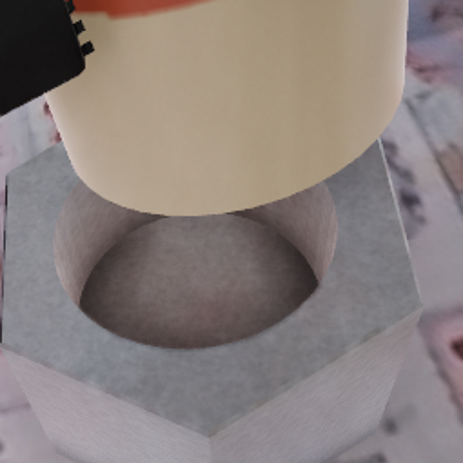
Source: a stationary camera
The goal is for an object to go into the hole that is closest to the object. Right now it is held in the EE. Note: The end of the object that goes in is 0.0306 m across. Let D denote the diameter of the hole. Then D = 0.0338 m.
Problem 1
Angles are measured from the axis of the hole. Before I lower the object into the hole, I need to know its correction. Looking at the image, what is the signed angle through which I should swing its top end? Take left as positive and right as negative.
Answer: -6°

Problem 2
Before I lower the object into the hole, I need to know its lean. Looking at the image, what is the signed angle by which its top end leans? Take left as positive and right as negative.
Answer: 6°
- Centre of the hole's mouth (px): (188, 228)
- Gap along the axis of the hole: 0.024 m
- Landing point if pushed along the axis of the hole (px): (226, 252)
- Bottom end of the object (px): (222, 102)

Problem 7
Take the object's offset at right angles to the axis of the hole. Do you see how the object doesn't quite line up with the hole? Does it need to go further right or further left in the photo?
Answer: It needs to go further left.

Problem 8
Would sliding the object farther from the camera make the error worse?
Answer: No

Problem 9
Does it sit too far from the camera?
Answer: No.
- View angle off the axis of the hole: 37°

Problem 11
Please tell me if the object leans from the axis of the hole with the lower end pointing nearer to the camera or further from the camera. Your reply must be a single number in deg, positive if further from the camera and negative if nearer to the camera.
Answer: -9

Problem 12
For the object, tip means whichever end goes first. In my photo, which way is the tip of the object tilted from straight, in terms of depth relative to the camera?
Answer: Toward the camera
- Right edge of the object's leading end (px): (401, 62)
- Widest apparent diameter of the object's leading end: 344 px
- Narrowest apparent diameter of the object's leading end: 195 px
